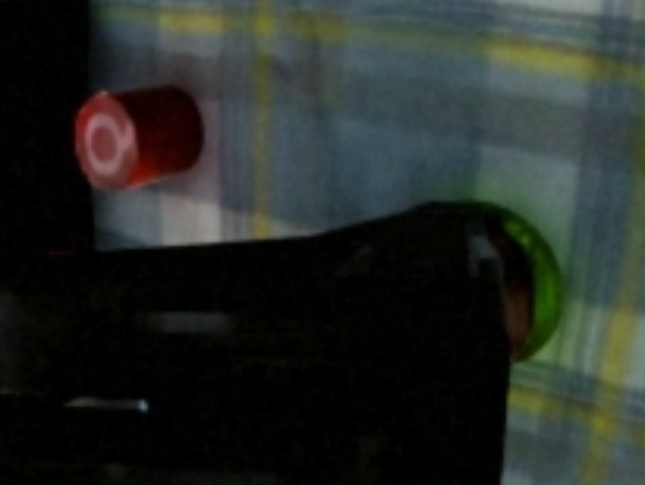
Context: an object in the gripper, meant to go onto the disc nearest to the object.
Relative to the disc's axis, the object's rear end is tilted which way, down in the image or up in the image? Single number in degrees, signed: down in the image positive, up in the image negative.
10
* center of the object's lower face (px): [453, 288]
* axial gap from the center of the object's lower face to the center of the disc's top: 5 mm
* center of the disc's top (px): [469, 290]
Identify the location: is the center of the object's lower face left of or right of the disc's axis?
left
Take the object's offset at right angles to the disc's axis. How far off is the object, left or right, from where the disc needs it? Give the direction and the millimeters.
3 mm left
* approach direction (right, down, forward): [0.43, -0.32, 0.84]
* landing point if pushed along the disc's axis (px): [460, 283]
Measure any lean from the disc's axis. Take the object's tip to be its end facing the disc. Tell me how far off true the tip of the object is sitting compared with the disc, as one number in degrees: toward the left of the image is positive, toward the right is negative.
4°
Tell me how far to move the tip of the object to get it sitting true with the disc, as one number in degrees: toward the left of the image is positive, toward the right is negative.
-4°
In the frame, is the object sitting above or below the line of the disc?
Above
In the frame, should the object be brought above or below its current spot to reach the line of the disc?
Below
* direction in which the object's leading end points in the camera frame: [0.36, -0.49, 0.80]
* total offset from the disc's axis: 3 mm
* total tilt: 11°
